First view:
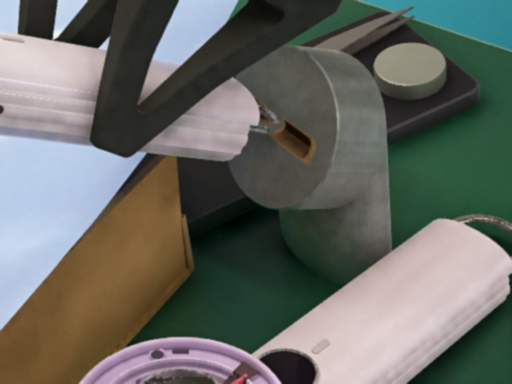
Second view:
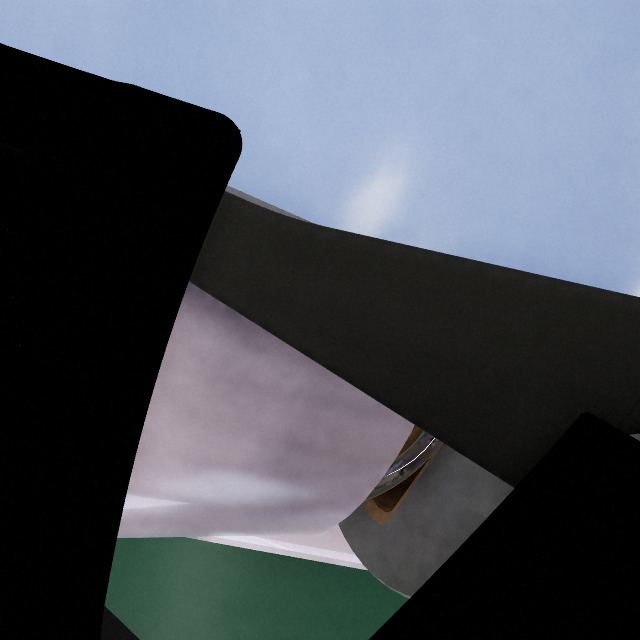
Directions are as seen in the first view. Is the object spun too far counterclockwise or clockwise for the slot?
Counterclockwise
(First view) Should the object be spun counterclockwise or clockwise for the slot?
Clockwise
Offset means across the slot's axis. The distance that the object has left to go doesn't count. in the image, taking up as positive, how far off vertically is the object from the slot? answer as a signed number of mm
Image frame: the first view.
+4.0 mm
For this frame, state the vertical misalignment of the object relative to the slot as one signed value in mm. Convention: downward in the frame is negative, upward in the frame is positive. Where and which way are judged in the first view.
+4.0 mm
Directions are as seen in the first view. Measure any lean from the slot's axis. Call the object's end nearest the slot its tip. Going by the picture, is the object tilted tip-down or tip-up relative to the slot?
tip-down
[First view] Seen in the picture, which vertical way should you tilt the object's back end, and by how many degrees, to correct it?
Down, 4.1°
